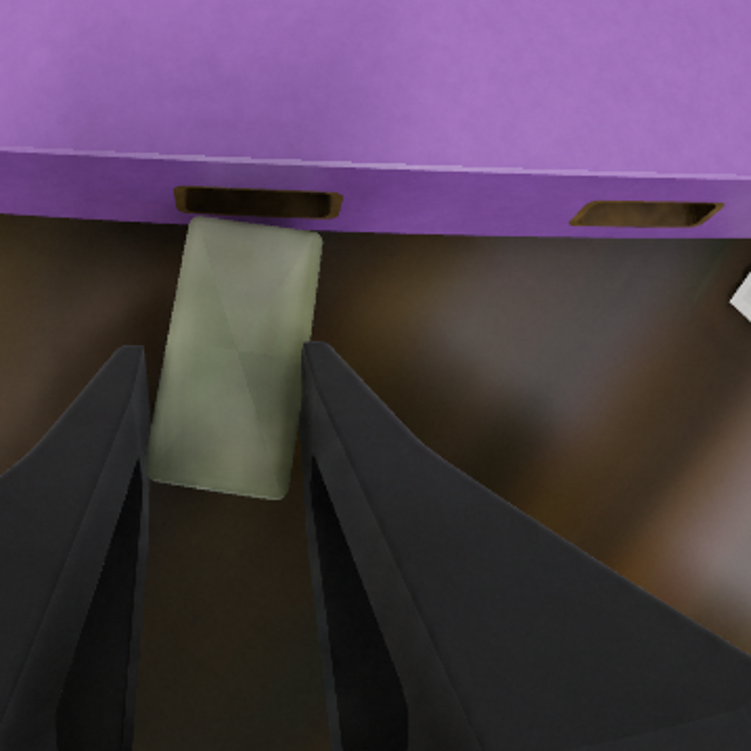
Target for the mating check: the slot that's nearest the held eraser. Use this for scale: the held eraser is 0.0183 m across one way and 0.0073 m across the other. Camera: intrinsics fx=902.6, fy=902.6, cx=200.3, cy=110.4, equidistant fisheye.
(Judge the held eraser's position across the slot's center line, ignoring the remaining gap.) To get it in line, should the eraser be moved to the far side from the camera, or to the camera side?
To the camera side, 2.3 mm.
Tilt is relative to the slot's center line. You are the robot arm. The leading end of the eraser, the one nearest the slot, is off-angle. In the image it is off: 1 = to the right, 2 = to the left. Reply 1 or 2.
1
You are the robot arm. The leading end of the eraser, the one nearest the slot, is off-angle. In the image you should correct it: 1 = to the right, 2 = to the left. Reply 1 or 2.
2
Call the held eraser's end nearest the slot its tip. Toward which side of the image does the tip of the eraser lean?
Right
